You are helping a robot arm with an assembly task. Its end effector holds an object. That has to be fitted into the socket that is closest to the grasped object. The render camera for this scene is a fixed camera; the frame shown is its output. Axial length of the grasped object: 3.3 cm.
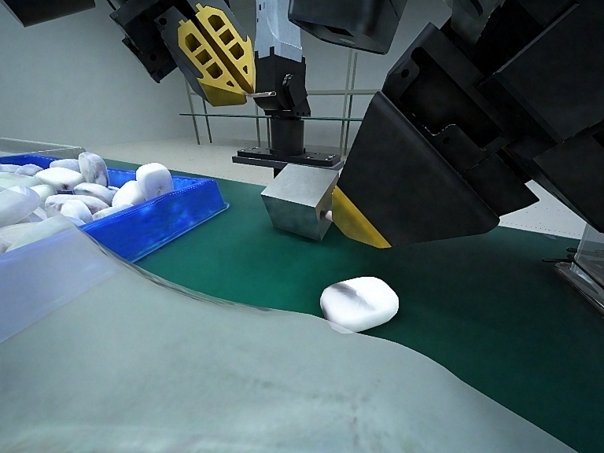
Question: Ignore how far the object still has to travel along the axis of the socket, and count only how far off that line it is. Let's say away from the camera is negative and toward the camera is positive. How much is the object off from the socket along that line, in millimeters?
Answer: +4.1 mm
